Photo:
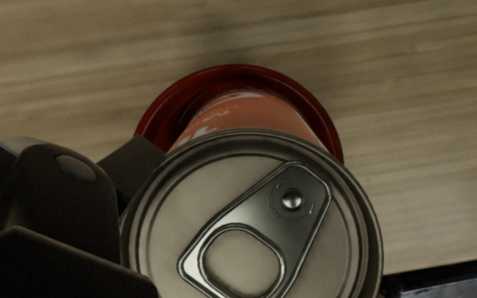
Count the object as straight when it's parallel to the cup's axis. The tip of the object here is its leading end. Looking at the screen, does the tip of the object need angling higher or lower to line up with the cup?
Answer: Lower

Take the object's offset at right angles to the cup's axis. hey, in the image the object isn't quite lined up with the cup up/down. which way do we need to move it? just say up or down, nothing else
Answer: down

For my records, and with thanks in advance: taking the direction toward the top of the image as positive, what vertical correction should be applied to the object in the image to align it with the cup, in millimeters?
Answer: -9.6 mm

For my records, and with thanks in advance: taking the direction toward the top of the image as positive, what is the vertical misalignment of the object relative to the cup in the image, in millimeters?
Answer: +9.6 mm

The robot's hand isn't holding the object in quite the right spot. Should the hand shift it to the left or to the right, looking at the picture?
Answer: It should shift it to the left.

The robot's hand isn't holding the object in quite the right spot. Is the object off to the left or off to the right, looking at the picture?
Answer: It's off to the right.

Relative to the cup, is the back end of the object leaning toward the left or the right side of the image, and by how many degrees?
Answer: Toward the left side, 2.3 degrees

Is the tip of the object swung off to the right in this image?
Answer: Yes.
